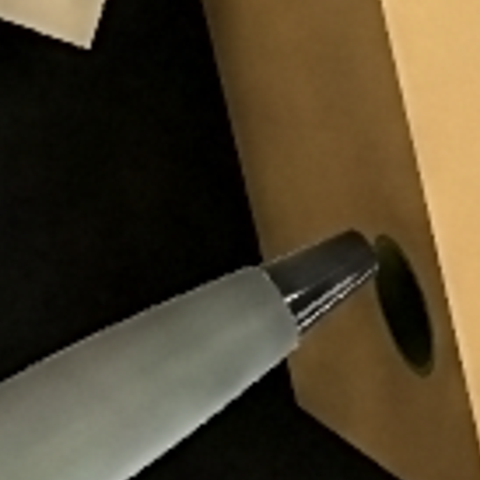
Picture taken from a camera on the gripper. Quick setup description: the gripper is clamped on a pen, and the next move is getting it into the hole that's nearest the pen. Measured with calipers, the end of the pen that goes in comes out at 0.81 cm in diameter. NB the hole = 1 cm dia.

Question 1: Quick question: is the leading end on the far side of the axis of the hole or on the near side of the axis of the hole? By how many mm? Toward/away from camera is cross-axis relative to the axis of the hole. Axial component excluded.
Near side, 4.1 mm
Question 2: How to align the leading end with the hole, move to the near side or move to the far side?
Far side
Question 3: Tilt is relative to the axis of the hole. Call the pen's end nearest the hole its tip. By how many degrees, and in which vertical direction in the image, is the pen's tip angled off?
14° up
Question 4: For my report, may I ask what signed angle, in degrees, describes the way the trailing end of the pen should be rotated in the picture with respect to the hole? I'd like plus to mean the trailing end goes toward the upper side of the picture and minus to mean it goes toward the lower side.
+14°
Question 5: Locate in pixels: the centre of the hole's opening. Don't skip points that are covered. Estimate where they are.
(402, 305)
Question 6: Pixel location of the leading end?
(365, 249)
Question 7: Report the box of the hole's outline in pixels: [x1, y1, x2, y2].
[375, 243, 430, 367]
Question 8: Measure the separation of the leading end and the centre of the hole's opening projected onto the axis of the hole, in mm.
2.8 mm
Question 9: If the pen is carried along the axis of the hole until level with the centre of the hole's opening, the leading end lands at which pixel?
(399, 239)
